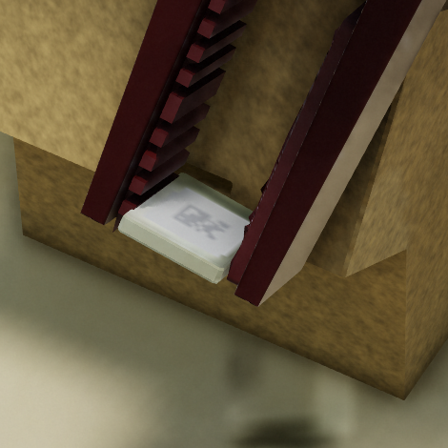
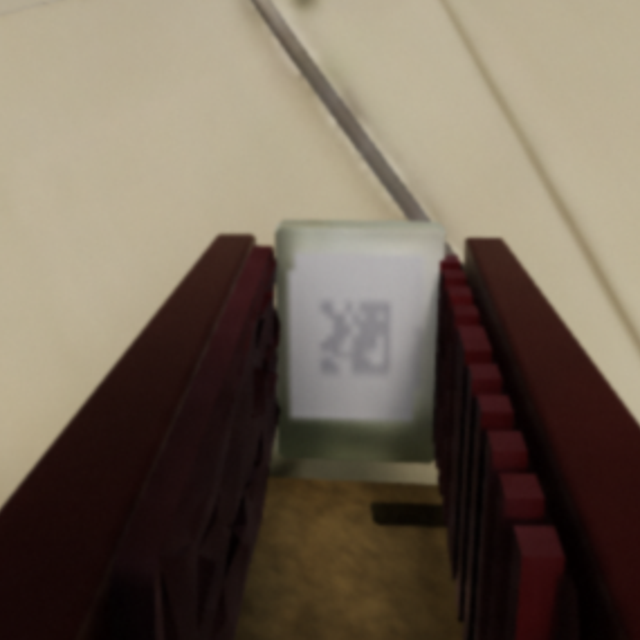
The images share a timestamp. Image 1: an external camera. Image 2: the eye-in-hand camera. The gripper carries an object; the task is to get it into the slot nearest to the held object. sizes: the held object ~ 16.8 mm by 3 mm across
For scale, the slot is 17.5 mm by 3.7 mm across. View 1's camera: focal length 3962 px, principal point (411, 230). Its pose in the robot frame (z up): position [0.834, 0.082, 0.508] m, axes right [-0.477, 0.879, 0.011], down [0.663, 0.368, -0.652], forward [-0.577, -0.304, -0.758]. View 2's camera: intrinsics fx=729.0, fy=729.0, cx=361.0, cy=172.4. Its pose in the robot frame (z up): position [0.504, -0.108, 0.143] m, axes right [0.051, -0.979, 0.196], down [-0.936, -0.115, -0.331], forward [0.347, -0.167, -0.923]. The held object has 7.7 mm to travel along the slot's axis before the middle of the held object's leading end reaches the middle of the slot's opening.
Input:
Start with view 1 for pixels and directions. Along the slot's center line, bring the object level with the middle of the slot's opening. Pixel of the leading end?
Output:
(248, 196)
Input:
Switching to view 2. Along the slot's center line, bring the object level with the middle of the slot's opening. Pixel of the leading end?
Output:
(346, 516)
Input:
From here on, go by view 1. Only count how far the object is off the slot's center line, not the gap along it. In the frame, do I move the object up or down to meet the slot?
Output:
up
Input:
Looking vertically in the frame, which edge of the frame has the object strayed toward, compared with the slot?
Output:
The bottom edge
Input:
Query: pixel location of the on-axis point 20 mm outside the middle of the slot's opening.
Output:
(121, 194)
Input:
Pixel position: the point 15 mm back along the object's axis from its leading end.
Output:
(193, 230)
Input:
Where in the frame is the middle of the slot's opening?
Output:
(180, 172)
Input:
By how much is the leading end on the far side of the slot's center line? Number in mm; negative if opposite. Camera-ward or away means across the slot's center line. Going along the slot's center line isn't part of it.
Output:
-9
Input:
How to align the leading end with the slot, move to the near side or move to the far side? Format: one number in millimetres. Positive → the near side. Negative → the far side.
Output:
-9
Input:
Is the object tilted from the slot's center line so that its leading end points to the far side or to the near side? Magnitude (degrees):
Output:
4 degrees to the far side
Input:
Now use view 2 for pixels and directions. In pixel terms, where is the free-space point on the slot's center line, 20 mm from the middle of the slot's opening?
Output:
(481, 356)
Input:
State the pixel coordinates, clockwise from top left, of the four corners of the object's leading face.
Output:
(280, 445), (434, 449), (436, 466), (276, 461)
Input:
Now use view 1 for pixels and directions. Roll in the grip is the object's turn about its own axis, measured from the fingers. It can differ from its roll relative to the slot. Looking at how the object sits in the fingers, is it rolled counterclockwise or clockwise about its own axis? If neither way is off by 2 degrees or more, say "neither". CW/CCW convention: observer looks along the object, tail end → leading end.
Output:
neither
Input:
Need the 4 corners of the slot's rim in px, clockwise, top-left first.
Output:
(134, 140), (233, 182), (227, 204), (128, 162)
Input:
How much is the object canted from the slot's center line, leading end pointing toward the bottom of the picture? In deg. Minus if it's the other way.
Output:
-6
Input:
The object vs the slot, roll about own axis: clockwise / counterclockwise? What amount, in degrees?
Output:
9 degrees clockwise
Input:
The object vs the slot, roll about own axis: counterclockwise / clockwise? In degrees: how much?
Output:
9 degrees clockwise
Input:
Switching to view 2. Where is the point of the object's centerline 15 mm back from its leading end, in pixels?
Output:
(359, 325)
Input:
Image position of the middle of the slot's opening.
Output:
(447, 515)
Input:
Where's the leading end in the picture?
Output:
(356, 455)
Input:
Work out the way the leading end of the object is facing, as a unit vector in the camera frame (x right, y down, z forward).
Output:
[-0.02, 0.97, 0.22]
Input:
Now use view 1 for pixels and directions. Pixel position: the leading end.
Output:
(226, 205)
